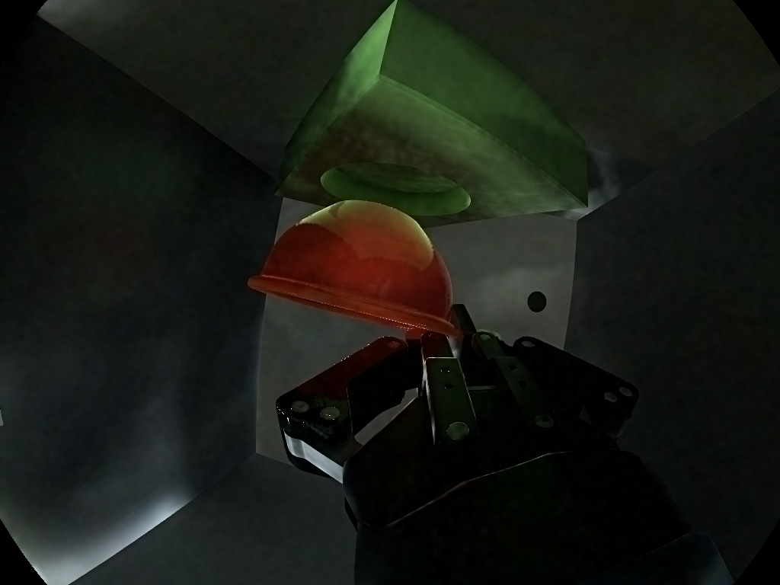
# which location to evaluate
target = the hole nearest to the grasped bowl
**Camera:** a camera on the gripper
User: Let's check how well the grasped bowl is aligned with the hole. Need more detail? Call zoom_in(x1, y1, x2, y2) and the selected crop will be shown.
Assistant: zoom_in(220, 80, 560, 420)
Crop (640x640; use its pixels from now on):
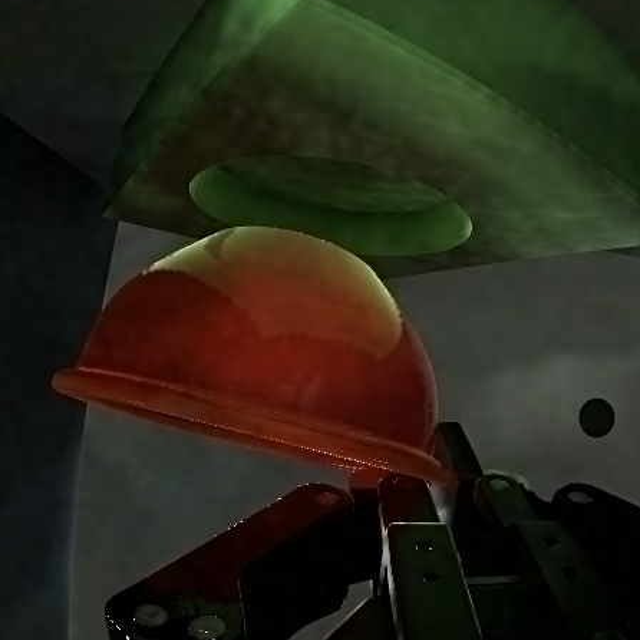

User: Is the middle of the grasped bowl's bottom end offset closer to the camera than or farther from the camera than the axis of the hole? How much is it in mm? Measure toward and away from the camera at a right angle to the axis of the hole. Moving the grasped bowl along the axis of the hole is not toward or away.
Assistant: Farther, 4.6 mm

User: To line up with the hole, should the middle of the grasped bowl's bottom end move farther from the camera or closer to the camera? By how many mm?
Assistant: Closer, 4.6 mm

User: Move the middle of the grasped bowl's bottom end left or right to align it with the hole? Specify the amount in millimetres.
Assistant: Right, 8.0 mm

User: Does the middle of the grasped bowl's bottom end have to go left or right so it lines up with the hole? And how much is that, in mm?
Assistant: Right, 8.0 mm

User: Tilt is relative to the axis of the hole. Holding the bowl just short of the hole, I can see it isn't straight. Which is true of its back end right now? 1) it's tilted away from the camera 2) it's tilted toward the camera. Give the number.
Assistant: 2

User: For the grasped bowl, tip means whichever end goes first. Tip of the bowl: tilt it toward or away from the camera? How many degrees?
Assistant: Toward, 7°

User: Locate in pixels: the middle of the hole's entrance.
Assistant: (329, 215)

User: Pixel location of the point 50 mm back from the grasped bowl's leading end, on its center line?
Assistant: (249, 434)

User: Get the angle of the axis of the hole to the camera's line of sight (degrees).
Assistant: 72 degrees

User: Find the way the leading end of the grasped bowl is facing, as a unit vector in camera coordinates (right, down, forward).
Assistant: [0.23, -0.96, 0.13]

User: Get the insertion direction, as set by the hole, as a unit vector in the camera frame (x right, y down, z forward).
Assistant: [0.15, -0.99, 0.00]

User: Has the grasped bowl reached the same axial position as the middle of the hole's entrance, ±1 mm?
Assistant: No

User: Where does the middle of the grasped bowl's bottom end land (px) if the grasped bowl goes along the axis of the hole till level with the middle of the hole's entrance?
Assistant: (301, 215)
